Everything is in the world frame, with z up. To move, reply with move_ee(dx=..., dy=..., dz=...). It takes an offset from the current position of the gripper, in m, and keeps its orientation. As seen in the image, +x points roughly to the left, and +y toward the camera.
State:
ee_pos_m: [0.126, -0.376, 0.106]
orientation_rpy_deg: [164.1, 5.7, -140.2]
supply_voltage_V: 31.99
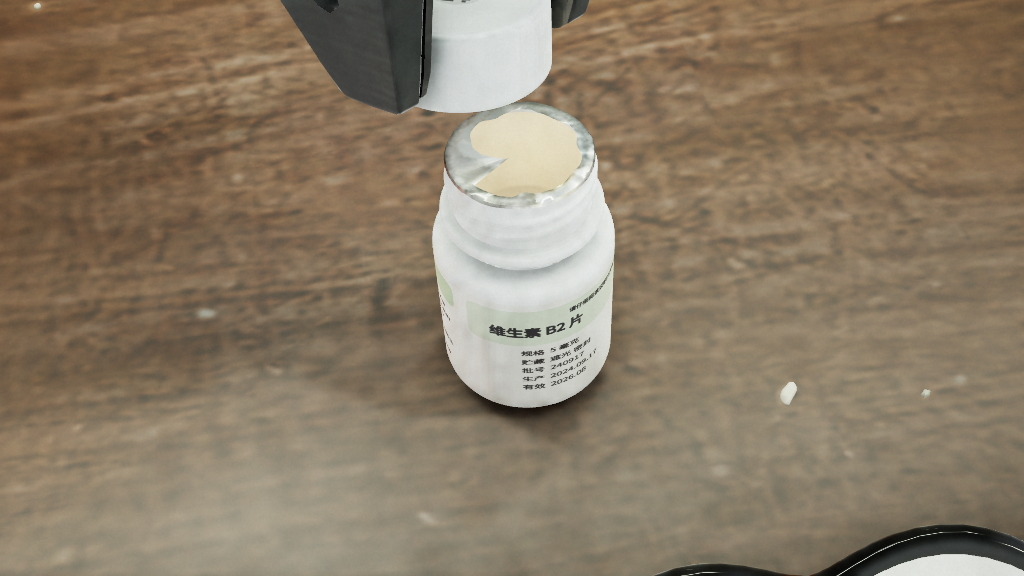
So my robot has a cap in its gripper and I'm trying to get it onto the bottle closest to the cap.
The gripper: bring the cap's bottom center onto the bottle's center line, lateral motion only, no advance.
move_ee(dx=-0.007, dy=0.007, dz=0.000)

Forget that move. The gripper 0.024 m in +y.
move_ee(dx=0.000, dy=0.024, dz=0.000)
